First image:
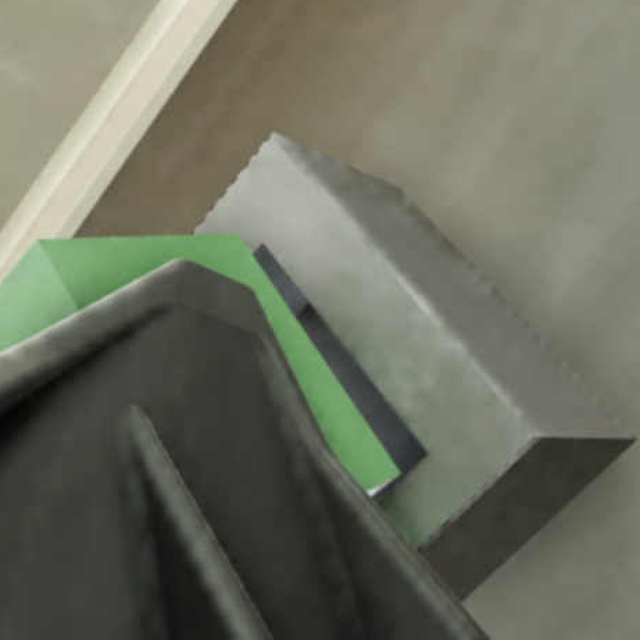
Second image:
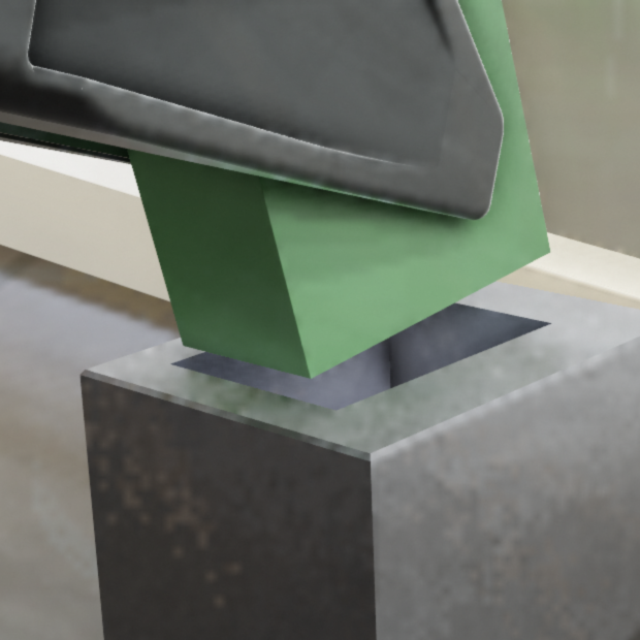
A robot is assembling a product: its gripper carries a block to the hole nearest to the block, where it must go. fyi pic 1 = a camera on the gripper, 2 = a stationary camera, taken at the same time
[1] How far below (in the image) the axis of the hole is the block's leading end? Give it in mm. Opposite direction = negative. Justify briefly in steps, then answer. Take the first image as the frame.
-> Leading end at (253, 402), hole at (277, 407)
Gap along the axis ≈ 5.6 mm
Pushed straight in, it lands at (277, 404)
Its miss has a component of 2.9 px up in the image
Scale that way ≈ 7.2 px/mm
Offset = 2.9 / 7.2 = 0.4 mm
So: -0.4

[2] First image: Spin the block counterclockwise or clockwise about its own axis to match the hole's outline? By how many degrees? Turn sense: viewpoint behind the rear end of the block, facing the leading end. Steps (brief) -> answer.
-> Across its leading end, its midline runs from (182, 291) to (332, 526)
Matched to the hole, that would run from (171, 304) to (345, 513)
So it's rolled about 8° clockwise
So: counterclockwise, 8°

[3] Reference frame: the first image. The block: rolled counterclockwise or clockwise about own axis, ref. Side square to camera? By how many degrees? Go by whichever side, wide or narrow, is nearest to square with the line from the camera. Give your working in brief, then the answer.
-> Across its leading end, its midline runs from (182, 291) to (332, 526)
Square to the camera, that would run from (216, 268) to (292, 544)
So it's rolled about 21° counterclockwise
So: counterclockwise, 21°

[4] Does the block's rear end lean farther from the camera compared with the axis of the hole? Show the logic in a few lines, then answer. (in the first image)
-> Leading end at (253, 402)
10 mm back along its center line: (208, 415)
If it were straight, that would be at (206, 400)
The difference has a component of 2.8 px closer to the camera
At about 5.98 px/mm, that's 2.8 / 5.98 = 0.5 mm
Its rear end leans asin(0.5 / 10) = 3° that way, so its leading end points farther from the camera
So: no

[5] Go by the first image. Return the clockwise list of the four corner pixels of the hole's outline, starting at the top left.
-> (262, 242), (428, 452), (293, 589), (156, 370)

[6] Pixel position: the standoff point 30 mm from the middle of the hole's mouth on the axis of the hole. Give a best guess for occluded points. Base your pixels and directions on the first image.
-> (125, 398)

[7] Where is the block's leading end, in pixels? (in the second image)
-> (366, 299)

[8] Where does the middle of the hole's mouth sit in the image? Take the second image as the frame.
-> (364, 343)

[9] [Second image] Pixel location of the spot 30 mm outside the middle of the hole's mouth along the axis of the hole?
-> (356, 100)

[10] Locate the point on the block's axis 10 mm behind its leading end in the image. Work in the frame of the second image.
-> (348, 222)

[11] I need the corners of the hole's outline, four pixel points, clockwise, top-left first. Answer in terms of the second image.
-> (169, 364), (387, 288), (552, 323), (336, 410)

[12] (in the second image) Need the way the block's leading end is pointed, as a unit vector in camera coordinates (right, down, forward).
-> [0.24, 0.90, 0.38]

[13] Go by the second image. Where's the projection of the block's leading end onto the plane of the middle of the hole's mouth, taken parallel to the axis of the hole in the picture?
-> (367, 343)
